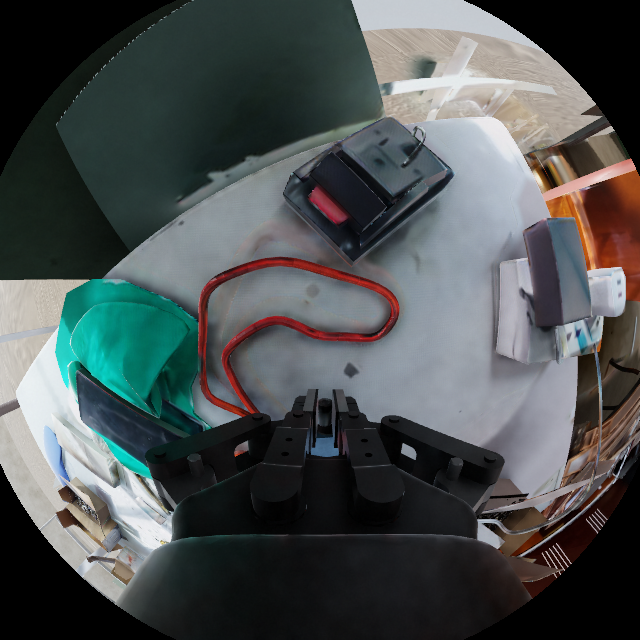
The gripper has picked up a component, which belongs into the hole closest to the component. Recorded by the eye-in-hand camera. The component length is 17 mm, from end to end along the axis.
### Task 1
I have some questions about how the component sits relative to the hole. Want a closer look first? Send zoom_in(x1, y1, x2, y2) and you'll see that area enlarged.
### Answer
zoom_in(280, 370, 380, 470)
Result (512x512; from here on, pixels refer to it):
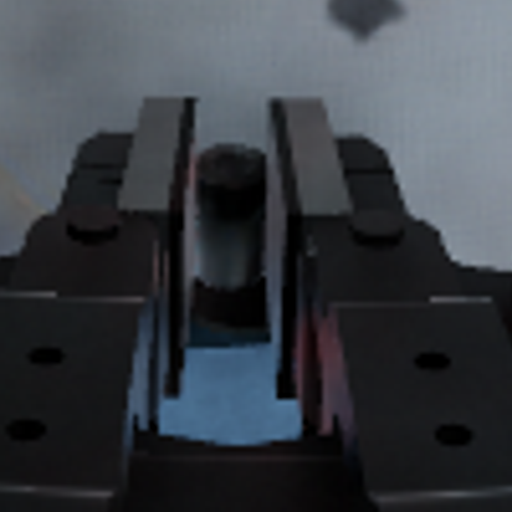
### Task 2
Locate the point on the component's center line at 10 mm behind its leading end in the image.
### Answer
(230, 211)
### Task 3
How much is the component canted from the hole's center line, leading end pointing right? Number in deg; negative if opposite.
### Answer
0
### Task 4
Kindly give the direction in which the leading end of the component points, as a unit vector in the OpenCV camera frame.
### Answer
[-0.02, 0.97, 0.23]
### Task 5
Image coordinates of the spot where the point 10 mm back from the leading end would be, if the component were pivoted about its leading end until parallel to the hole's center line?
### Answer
(230, 206)
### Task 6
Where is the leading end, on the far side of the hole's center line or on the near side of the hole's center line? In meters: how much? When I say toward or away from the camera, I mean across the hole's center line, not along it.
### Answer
0.0024 m to the far side
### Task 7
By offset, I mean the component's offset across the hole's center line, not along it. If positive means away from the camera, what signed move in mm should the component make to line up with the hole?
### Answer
-2.4 mm
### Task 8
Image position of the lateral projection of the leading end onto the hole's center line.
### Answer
(244, 282)
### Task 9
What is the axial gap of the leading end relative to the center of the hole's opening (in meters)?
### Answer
0.0026
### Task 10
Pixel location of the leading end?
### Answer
(228, 272)
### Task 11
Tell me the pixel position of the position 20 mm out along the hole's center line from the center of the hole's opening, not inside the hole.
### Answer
(248, 164)
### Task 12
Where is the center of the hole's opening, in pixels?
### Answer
(243, 299)
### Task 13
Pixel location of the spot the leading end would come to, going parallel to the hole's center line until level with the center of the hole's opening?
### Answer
(227, 289)
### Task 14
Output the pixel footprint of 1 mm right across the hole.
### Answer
7.7
